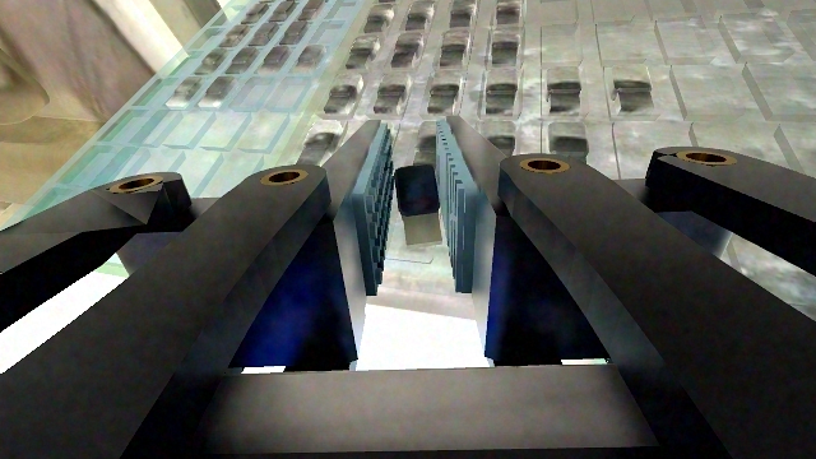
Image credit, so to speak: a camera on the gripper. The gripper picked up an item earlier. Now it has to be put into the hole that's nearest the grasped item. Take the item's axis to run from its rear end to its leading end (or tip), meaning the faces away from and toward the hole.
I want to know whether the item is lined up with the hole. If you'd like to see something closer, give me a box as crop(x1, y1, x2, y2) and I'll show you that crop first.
crop(340, 150, 490, 300)
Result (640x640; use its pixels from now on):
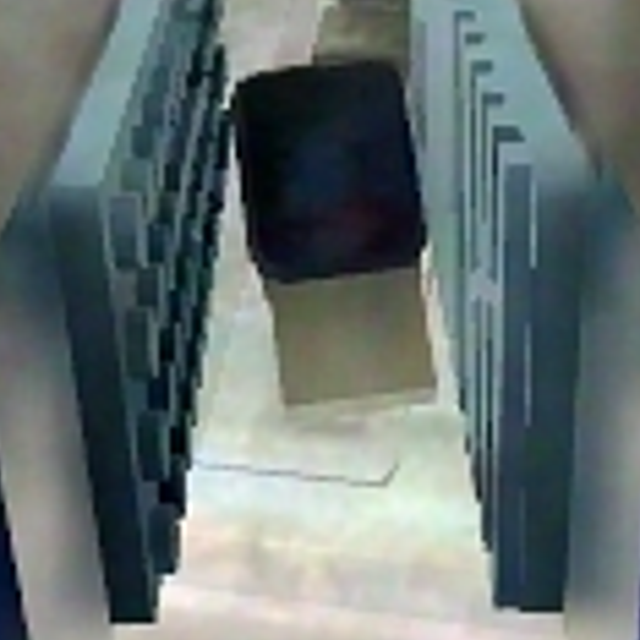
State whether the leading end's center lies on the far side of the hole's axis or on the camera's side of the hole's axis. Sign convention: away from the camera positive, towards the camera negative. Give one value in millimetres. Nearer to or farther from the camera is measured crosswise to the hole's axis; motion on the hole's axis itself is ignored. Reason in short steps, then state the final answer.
Leading end at (337, 252), hole at (317, 295)
Gap along the axis ≈ 6.0 mm
Pushed straight in, it lands at (346, 292)
Its miss has a component of 4.4 px towards the camera
Scale that way ≈ 9.32 px/mm
Offset = 4.4 / 9.32 = 0.5 mm
Answer: -0.5
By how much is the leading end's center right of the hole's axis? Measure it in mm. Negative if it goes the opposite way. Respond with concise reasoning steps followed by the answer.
Leading end at (337, 252), hole at (317, 295)
Gap along the axis ≈ 6.0 mm
Pushed straight in, it lands at (346, 292)
Its miss has a component of 29.0 px right
Scale that way ≈ 11.44 px/mm
Offset = 29.0 / 11.44 = 2.5 mm
Answer: 2.5
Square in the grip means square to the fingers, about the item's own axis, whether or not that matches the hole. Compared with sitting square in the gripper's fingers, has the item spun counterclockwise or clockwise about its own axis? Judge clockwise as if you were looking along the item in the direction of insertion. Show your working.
Across its leading end, its midline runs from (252, 263) to (422, 240)
Square in the fingers, that would run from (251, 256) to (423, 248)
So it's rolled about 6° counterclockwise
Answer: Counterclockwise
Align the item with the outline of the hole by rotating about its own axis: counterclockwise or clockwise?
Clockwise
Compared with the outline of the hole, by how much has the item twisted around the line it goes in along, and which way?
Anticlockwise, 17°.
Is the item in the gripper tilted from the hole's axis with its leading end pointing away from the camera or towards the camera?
Away
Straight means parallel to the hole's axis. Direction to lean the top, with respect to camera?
Away from the camera.
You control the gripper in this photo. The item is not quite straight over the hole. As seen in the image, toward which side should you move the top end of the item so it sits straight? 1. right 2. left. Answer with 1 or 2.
2
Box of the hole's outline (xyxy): [162, 138, 456, 483]
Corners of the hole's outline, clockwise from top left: (252, 138), (456, 149), (394, 483), (162, 457)
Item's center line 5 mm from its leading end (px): (335, 228)
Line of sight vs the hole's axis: 35°
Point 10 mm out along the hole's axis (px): (299, 226)
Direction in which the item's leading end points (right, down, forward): [0.06, 0.32, 0.95]
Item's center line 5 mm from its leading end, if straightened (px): (328, 215)
